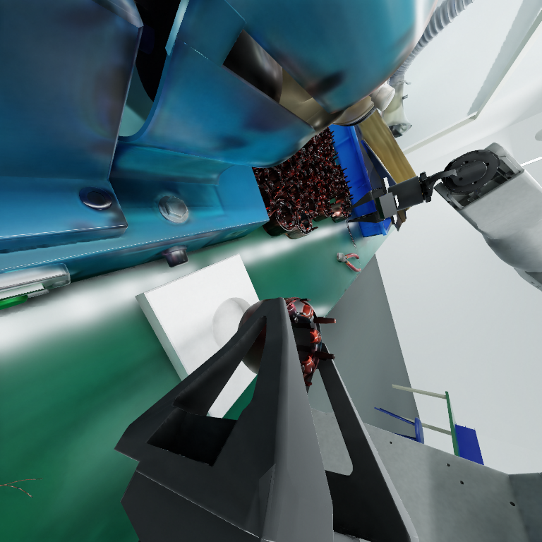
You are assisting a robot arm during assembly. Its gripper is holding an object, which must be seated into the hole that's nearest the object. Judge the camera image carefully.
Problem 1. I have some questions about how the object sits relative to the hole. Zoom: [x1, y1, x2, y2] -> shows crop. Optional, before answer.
[80, 200, 350, 470]
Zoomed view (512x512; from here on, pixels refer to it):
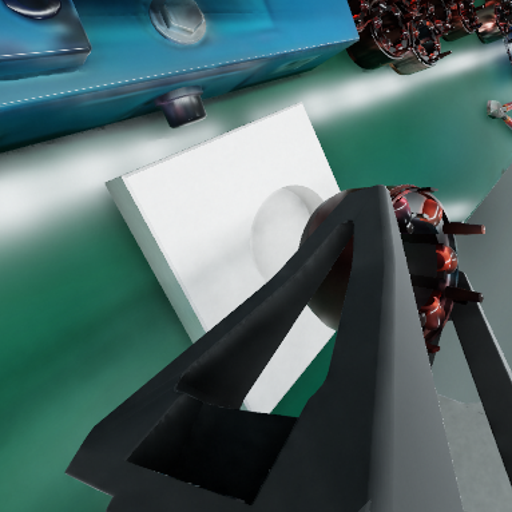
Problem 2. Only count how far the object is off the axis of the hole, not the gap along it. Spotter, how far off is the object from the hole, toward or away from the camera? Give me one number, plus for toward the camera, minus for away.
+12 mm
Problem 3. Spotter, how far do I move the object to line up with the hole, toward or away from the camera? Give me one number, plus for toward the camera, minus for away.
-12 mm
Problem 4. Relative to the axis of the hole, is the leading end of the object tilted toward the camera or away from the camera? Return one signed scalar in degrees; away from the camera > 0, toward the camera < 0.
0.5
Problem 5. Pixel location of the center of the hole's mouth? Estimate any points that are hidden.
[295, 234]
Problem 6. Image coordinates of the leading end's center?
[347, 255]
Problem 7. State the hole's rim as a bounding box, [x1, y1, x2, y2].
[250, 184, 332, 288]
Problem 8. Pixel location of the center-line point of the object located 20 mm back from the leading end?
[389, 259]
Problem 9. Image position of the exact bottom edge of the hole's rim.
[289, 289]
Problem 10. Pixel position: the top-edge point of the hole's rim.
[301, 185]
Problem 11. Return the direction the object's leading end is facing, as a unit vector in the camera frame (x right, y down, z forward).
[-0.72, 0.16, 0.67]
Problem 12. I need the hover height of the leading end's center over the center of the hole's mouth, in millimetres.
51 mm
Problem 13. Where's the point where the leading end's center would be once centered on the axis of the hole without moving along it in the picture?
[370, 237]
